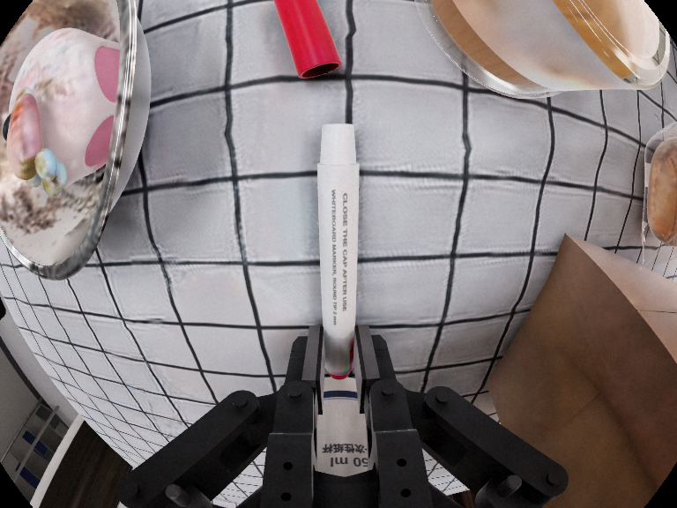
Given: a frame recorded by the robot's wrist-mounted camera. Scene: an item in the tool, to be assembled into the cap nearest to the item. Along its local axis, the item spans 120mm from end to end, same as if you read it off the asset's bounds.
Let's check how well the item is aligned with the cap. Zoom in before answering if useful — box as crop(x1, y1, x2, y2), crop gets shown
crop(200, 20, 430, 250)
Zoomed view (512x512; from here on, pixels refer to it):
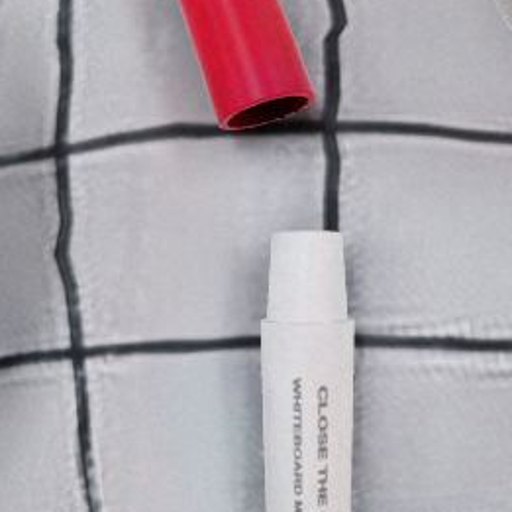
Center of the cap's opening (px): (267, 111)
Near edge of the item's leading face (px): (306, 230)
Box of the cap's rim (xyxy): [226, 95, 308, 127]
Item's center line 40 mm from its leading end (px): (308, 471)
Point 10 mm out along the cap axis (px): (286, 167)
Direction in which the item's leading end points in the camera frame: [0.00, -0.91, -0.41]
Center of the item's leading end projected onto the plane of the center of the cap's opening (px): (266, 111)
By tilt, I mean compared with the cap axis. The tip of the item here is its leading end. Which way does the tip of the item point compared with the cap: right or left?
Right
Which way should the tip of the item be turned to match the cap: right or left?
Left
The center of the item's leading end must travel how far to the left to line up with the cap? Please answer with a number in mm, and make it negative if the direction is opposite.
0
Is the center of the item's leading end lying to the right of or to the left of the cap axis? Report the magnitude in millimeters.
0 mm
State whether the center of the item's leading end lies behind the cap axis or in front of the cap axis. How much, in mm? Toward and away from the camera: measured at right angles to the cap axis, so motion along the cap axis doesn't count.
0 mm
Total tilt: 17°
